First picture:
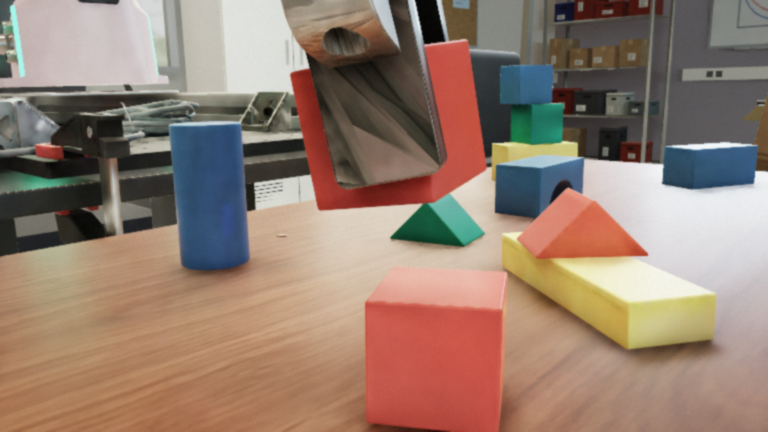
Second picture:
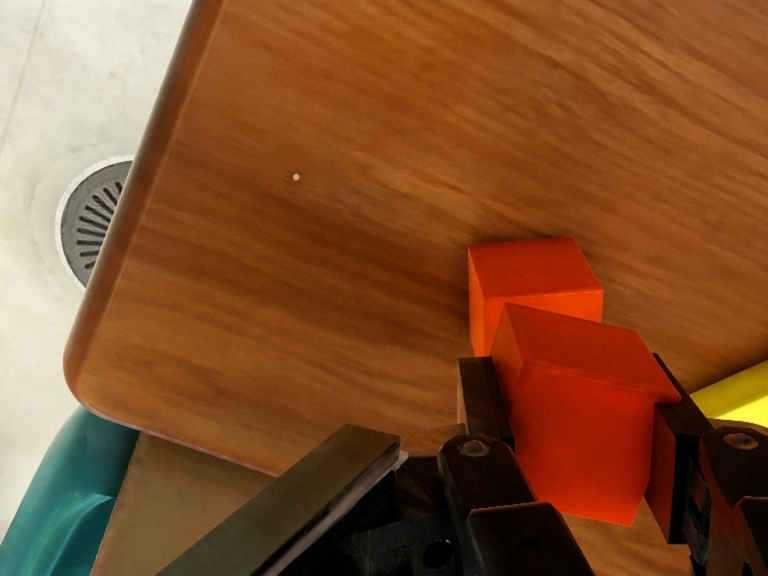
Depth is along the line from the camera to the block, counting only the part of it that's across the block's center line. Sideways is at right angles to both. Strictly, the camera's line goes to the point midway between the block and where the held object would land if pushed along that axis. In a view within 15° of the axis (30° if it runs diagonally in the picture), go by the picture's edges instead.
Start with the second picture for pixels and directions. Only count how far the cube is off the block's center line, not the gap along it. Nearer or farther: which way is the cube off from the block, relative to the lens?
Nearer

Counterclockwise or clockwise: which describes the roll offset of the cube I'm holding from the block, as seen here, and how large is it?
Clockwise, 16.7°.

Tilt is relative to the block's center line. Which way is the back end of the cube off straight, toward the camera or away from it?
Toward the camera, by 9.9°.
